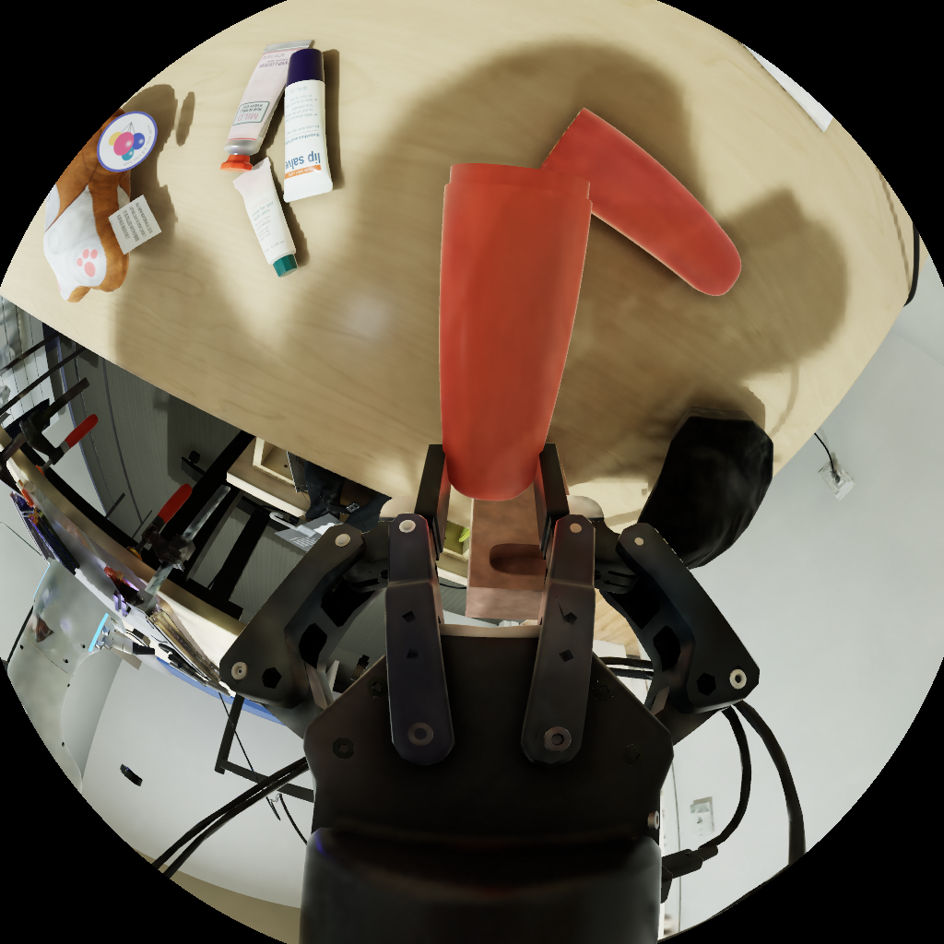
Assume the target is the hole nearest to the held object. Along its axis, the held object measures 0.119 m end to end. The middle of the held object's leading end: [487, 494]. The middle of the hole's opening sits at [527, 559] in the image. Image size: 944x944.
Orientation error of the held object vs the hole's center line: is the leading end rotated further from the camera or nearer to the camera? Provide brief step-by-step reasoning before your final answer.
If it were straight, the held object would be seen about 47° from end-on
It's seen about 50° from end-on
Its back end leans 50 - 47 = 3° further from the camera, so its leading end points nearer to the camera
Answer: Nearer
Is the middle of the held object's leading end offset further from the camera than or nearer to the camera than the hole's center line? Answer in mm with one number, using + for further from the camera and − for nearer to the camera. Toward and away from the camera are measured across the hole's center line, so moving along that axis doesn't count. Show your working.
Leading end at [487, 494], hole at [527, 559]
Gap along the axis ≈ 27.9 mm
Pushed straight in, it lands at [481, 537]
Its miss has a component of 11.3 px further from the camera
Scale that way ≈ 1.67 px/mm
Offset = 11.3 / 1.67 = 6.8 mm
Answer: 6.8
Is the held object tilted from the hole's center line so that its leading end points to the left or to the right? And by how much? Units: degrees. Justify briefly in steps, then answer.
Leading end at [487, 494]
50 mm back along its center line: [500, 381]
If it were straight, that would be at [502, 384]
The difference has a component of 2.8 px to the left
At about 2.98 px/mm, that's 2.8 / 2.98 = 0.9 mm
Its back end leans asin(0.9 / 50) = 1° that way, so its leading end points to the right
Answer: 1° right
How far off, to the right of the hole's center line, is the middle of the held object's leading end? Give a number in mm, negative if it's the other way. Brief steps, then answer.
Leading end at [487, 494], hole at [527, 559]
Gap along the axis ≈ 27.9 mm
Pushed straight in, it lands at [481, 537]
Its miss has a component of 49.9 px to the left
Scale that way ≈ 2.16 px/mm
Offset = 49.9 / 2.16 = 23.1 mm
Answer: -23.1
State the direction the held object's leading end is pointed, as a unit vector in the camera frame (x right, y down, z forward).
[-0.06, 0.80, 0.60]
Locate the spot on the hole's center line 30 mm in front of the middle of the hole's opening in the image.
[541, 513]
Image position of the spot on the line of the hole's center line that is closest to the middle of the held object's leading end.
[540, 517]
